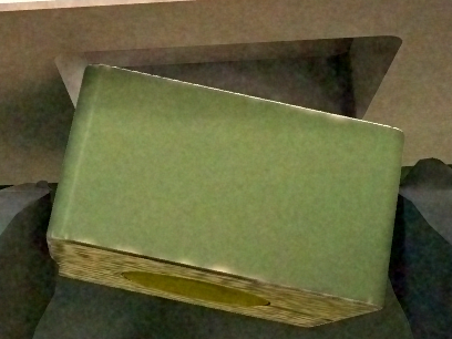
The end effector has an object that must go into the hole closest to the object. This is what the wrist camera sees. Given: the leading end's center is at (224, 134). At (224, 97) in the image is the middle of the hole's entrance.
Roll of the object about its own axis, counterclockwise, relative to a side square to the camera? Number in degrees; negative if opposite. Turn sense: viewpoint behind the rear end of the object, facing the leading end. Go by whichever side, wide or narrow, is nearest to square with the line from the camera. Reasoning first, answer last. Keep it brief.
Across its leading end, its midline runs from (84, 103) to (365, 164)
Square to the camera, that would run from (85, 107) to (369, 161)
So it's rolled about 6° clockwise
=> -6
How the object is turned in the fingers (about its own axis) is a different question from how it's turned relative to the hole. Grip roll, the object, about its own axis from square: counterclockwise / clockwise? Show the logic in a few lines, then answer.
Across its leading end, its midline runs from (84, 103) to (365, 164)
Square in the fingers, that would run from (85, 109) to (369, 160)
So it's rolled about 7° clockwise
=> clockwise
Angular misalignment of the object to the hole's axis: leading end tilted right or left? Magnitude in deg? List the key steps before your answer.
Leading end at (224, 134)
20 mm back along its center line: (197, 284)
If it were straight, that would be at (234, 287)
The difference has a component of 37.3 px left
At about 7.98 px/mm, that's 37.3 / 7.98 = 4.7 mm
Its rear end leans asin(4.7 / 20) = 14° that way, so its leading end points right
=> right, 14°
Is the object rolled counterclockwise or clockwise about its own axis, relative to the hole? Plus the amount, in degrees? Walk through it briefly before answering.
Across its leading end, its midline runs from (84, 103) to (365, 164)
Matched to the hole, that would run from (85, 109) to (369, 160)
So it's rolled about 8° clockwise
=> clockwise, 8°
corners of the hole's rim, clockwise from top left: (51, 53), (408, 34), (355, 131), (90, 144)
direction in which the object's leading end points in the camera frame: [0.20, -0.94, 0.28]
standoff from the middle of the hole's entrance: 5.0 mm
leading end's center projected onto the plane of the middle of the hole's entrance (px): (222, 97)
